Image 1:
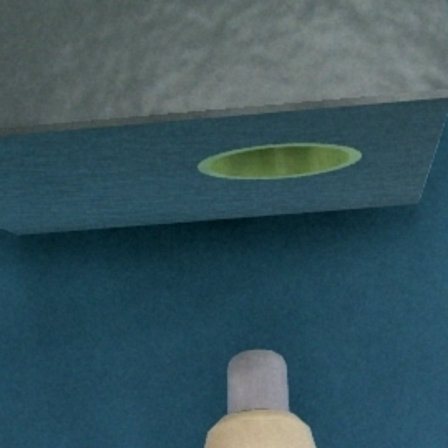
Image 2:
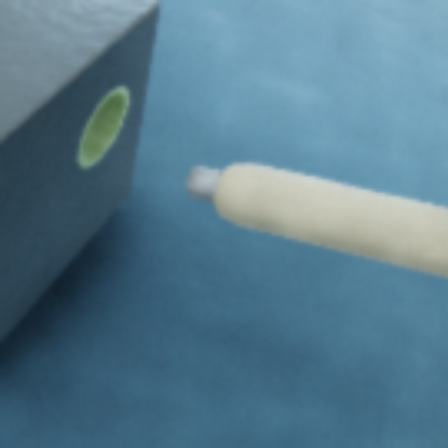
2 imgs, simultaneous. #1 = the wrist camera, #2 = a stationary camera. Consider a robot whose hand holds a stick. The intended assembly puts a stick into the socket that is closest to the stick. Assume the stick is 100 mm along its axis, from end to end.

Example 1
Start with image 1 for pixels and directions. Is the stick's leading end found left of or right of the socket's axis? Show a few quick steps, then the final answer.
Leading end at (256, 354), socket at (279, 162)
Gap along the axis ≈ 20.5 mm
Pushed straight in, it lands at (245, 164)
Its miss has a component of 34.6 px left
Scale that way ≈ 9.14 px/mm
Offset = 34.6 / 9.14 = 3.8 mm
Answer: Left
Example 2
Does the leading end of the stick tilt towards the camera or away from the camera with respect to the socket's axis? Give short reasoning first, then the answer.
If it were straight, the stick would be seen about 89° from end-on
It's seen about 72° from end-on
Its tail end leans 89 - 72 = 17° towards the camera, so its leading end points away from the camera
Answer: Away
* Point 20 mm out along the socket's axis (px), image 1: (292, 347)
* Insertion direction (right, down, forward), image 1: [-0.06, -0.98, 0.19]
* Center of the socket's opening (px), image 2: (104, 127)
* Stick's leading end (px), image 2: (190, 180)
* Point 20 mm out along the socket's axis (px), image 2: (196, 170)
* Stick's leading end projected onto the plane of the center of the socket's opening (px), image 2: (94, 136)
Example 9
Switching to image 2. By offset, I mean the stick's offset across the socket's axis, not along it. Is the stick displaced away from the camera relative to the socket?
No
